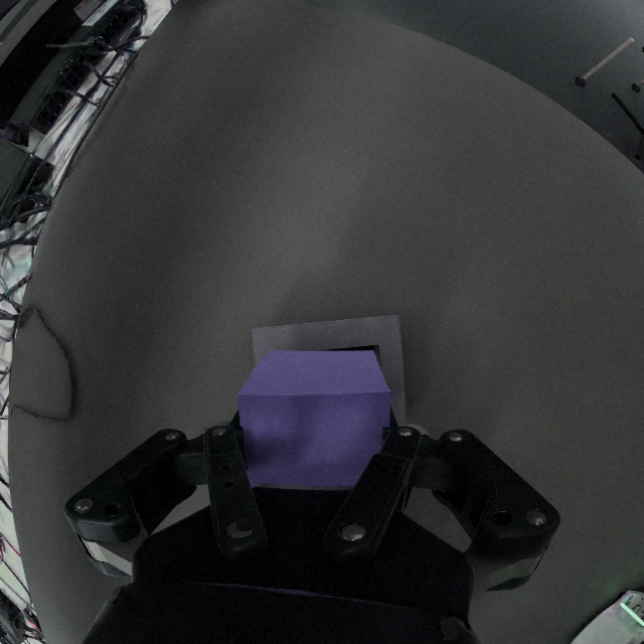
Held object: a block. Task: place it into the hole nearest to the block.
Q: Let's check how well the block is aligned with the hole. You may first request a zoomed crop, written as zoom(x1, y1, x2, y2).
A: zoom(260, 310, 460, 510)
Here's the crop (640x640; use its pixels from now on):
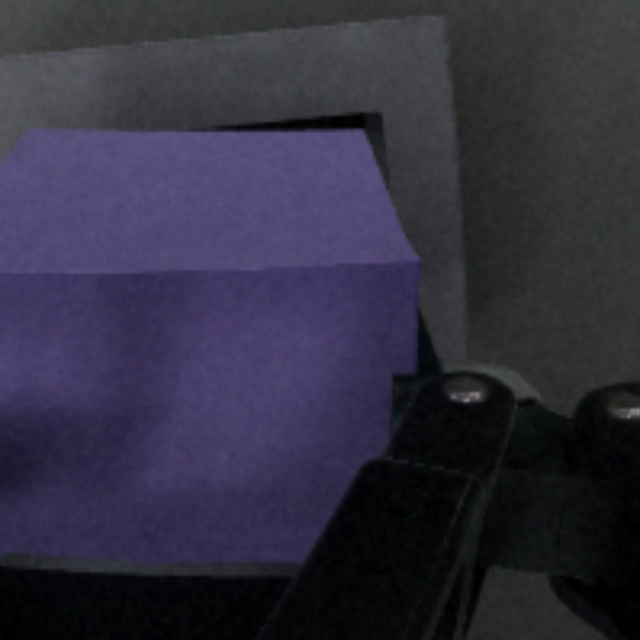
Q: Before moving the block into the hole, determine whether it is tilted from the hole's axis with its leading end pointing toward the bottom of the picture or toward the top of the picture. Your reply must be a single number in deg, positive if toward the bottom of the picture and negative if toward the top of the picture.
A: -9
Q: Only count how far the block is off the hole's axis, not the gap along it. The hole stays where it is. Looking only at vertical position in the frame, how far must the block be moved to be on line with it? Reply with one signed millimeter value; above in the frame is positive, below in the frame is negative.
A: -3 mm
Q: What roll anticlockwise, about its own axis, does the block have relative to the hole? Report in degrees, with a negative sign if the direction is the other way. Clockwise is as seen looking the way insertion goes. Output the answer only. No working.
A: -5
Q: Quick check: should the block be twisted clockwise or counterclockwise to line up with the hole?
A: counterclockwise
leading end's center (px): (199, 283)
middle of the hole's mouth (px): (241, 274)
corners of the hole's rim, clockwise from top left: (70, 139), (390, 110), (409, 401), (104, 427)
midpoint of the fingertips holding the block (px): (190, 326)
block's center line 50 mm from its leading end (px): (180, 423)
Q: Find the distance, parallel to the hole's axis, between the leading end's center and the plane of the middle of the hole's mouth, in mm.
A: Can't tell exactly when looking along the axis: roughly 1 to 23 mm. A side view would help.
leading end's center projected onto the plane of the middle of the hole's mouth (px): (202, 261)
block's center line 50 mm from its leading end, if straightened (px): (184, 370)
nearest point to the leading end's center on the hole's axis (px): (241, 297)
